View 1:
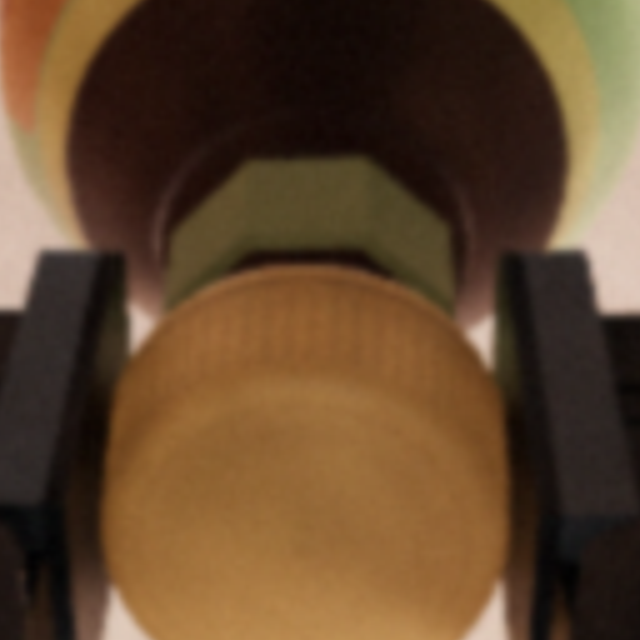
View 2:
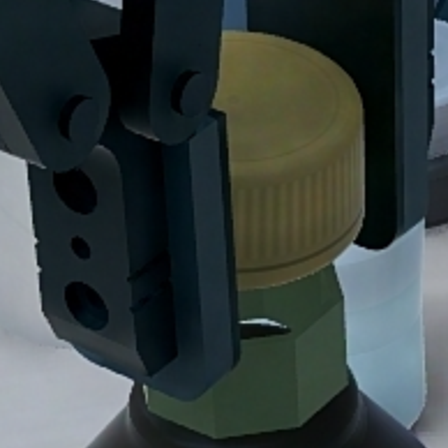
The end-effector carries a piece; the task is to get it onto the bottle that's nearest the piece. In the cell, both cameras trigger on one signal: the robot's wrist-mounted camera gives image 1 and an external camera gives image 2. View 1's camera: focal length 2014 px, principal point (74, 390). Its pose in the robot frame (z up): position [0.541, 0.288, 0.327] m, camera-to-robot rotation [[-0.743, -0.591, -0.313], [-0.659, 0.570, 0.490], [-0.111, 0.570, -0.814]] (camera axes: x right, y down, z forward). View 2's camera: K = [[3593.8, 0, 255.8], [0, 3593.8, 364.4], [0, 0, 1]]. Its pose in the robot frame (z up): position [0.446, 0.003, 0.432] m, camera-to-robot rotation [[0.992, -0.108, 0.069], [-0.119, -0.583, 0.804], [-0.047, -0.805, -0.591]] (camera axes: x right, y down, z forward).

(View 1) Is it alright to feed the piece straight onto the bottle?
Not yet. Swing the piece's tail end 5° farther from the camera, pivoting on its leading end. Then push it straight on.
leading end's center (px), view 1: (306, 434)
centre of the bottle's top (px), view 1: (308, 357)
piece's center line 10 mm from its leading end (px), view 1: (304, 501)
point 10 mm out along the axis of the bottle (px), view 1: (306, 425)
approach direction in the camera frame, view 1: [0.11, -0.57, 0.81]
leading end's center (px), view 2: (230, 212)
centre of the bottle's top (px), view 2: (237, 287)
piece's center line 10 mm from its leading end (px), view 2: (232, 144)
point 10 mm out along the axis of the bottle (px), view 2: (233, 218)
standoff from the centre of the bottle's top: 1.07 cm
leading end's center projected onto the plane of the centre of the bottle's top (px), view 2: (235, 286)
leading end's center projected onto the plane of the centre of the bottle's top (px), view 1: (308, 360)
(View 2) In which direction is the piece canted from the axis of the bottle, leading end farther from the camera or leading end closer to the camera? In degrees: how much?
3° farther
